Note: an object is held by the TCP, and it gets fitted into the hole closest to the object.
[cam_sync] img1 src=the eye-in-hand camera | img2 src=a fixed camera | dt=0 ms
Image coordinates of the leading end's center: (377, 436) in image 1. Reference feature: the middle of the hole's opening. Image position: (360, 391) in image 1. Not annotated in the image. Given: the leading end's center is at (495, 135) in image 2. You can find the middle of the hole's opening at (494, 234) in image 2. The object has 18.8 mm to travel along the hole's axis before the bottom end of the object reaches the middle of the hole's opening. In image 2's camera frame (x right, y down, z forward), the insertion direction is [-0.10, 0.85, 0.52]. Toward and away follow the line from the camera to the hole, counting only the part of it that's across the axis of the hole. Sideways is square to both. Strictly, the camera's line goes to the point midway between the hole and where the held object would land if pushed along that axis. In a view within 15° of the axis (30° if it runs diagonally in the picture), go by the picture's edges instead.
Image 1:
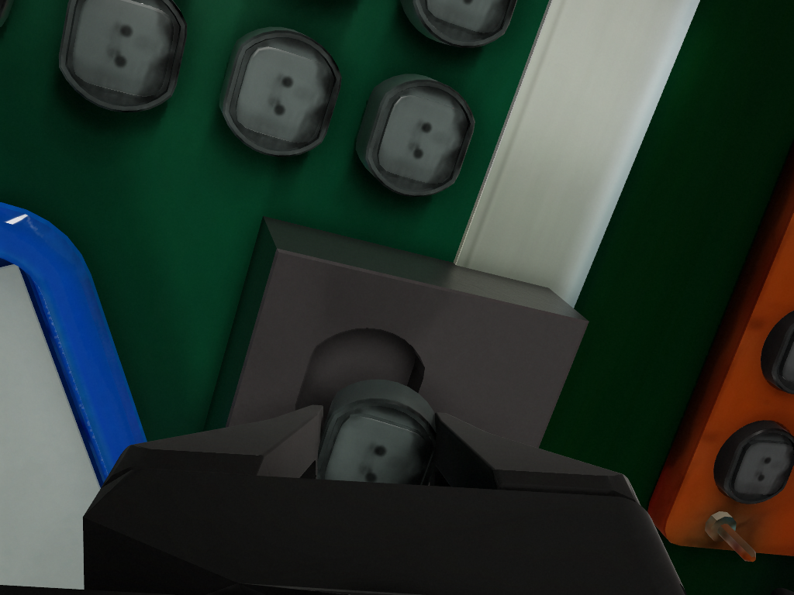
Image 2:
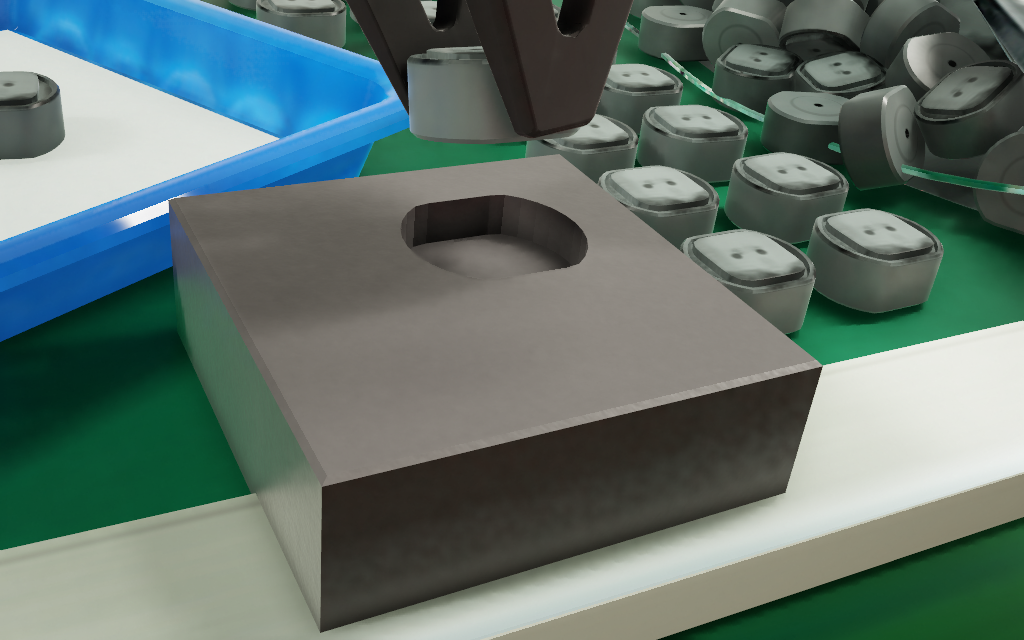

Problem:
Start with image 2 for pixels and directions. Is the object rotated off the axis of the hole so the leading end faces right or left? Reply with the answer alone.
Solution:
right
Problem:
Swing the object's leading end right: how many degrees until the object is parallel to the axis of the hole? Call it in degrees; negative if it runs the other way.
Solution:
-7
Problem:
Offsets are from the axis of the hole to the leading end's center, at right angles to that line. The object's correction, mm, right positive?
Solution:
1.5 mm
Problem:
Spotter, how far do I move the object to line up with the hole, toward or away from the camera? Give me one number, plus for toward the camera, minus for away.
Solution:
-1.3 mm
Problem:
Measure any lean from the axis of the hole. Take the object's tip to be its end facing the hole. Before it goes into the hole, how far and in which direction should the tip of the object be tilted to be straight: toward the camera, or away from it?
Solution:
15° away from the camera
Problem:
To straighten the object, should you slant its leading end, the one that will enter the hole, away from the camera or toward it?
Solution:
away
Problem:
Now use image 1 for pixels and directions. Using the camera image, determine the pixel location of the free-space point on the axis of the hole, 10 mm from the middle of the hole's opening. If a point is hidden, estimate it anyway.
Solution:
(369, 410)
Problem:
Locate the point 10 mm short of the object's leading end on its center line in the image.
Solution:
(376, 456)
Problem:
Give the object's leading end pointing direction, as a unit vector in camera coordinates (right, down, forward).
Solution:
[0.01, -0.26, 0.97]
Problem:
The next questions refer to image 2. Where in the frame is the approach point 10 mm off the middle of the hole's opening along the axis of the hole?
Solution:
(499, 181)
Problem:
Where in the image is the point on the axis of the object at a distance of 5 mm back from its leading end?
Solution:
(494, 104)
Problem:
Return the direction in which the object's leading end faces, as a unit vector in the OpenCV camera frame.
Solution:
[0.01, 0.96, 0.29]
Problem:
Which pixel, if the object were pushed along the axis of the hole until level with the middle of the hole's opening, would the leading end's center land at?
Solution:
(485, 236)
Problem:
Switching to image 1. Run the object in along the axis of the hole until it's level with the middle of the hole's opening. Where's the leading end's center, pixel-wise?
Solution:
(359, 398)
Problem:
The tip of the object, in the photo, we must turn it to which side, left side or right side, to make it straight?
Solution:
left
